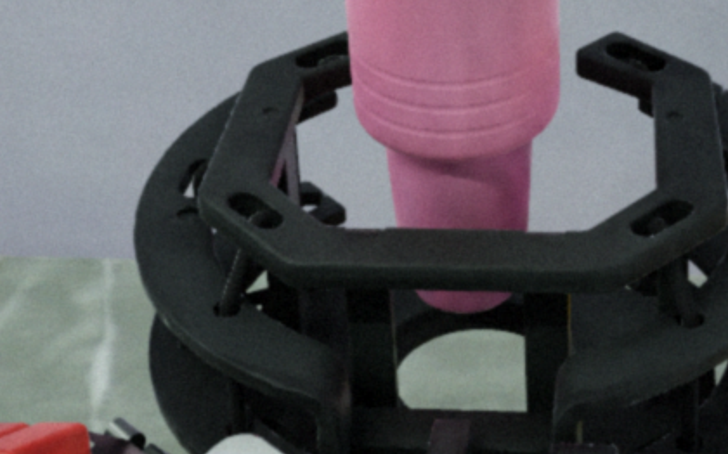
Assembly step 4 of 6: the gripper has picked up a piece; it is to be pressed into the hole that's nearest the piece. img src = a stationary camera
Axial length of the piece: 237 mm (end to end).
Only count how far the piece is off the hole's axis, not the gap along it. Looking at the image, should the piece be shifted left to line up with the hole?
No
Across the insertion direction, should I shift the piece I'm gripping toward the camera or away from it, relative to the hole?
I should shift it toward the camera.
